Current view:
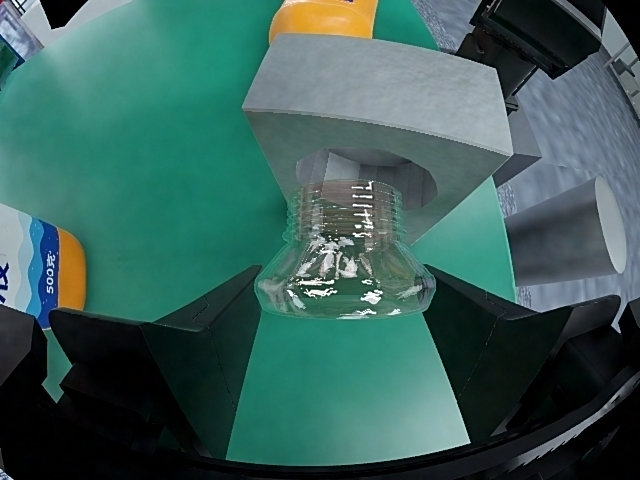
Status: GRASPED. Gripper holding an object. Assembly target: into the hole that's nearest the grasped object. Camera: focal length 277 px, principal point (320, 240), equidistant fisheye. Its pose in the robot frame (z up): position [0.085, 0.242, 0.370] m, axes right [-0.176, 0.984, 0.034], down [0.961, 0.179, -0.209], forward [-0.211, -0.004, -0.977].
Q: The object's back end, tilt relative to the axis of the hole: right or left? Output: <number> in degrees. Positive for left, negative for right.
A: -10
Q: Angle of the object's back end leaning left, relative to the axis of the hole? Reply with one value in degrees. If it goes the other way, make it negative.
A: -10
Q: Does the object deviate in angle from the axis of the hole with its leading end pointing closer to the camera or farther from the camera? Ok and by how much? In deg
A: 5° closer
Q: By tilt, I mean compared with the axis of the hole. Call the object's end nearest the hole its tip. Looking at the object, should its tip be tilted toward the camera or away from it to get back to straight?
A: away
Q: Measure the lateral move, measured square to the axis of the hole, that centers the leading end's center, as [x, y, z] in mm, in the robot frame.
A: [0.1, 7.1, 1.9]
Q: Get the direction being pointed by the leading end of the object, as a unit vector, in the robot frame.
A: [-0.98, -0.17, 0.06]
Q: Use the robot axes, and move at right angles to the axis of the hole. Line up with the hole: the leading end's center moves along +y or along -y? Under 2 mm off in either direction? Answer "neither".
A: +y
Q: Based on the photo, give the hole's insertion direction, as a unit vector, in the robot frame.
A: [-1.00, 0.01, 0.00]
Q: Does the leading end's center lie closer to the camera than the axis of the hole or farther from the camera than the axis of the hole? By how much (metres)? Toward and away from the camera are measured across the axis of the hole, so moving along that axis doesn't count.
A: 0.001 m farther
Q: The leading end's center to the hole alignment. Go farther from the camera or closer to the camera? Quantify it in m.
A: 0.001 m closer
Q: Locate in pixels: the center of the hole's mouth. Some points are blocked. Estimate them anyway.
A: (365, 186)
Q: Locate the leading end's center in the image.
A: (344, 198)
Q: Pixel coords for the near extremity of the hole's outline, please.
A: (374, 147)
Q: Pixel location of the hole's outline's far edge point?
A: (359, 209)
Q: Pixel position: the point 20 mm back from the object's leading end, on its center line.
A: (345, 249)
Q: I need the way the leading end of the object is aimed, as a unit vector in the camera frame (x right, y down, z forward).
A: [0.00, -0.99, 0.15]
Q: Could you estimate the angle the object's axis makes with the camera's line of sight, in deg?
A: 73
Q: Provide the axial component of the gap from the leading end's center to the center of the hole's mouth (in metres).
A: 0.006
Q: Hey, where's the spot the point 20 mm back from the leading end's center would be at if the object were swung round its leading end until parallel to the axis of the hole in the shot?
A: (335, 248)
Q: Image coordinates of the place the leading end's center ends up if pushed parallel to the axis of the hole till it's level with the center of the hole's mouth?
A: (347, 184)
